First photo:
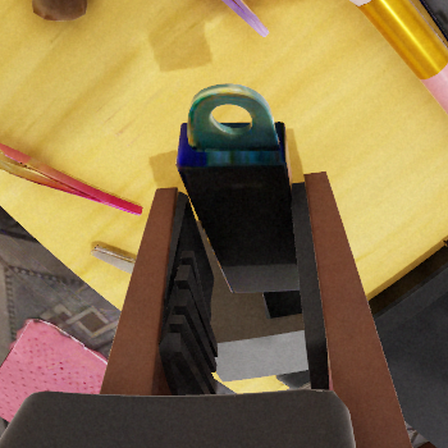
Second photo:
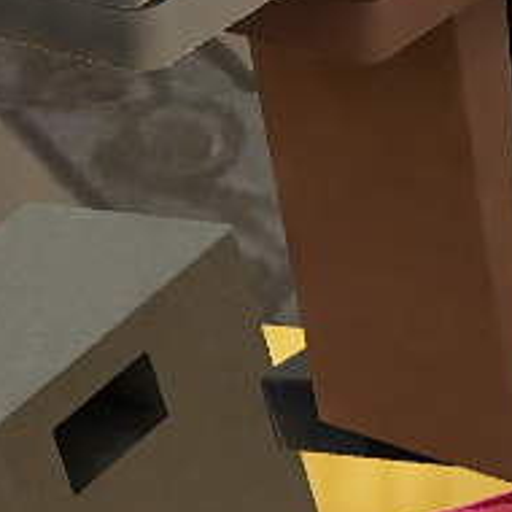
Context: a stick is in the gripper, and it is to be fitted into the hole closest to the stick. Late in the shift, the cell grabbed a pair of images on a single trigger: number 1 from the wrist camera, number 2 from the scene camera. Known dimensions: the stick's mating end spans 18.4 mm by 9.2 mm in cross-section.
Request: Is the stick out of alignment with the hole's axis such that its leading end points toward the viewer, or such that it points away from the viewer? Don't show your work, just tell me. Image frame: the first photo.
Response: Away
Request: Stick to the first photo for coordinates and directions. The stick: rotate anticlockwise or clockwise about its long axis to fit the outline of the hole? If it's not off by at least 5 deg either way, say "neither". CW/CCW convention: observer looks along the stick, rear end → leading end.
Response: Anticlockwise
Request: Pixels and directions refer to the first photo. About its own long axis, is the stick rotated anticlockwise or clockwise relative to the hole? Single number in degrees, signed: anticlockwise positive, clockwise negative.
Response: -7
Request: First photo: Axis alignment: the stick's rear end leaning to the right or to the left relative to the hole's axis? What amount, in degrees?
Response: Right, 1 deg
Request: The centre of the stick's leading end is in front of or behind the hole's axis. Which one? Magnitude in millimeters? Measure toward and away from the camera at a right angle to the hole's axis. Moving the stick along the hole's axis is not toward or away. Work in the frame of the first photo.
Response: In front, 7 mm
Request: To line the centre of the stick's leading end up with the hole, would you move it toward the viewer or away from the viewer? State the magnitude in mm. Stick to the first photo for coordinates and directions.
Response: Away, 7 mm
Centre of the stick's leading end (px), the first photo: (267,276)
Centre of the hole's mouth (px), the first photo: (295,299)
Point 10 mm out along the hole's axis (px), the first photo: (292,285)
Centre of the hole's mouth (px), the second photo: (111,422)
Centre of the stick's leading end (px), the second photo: (314,379)
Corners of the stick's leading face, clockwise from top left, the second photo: (255,376), (353,312), (371,383), (275,449)
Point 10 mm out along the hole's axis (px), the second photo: (172,433)
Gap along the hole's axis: 30 mm
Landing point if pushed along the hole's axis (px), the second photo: (122,350)
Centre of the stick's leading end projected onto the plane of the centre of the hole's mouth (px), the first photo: (280,323)
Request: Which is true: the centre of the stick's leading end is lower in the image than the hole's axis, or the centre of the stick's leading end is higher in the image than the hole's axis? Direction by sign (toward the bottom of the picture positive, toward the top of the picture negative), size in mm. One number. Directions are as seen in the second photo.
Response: -9
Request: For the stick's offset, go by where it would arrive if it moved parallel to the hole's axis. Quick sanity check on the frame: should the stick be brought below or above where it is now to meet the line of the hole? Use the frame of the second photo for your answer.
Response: Below
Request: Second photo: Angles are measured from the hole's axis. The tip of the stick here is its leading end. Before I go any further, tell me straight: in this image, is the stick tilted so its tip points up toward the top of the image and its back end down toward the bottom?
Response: No
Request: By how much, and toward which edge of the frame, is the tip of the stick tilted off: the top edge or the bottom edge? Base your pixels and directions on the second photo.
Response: 3° toward the bottom edge
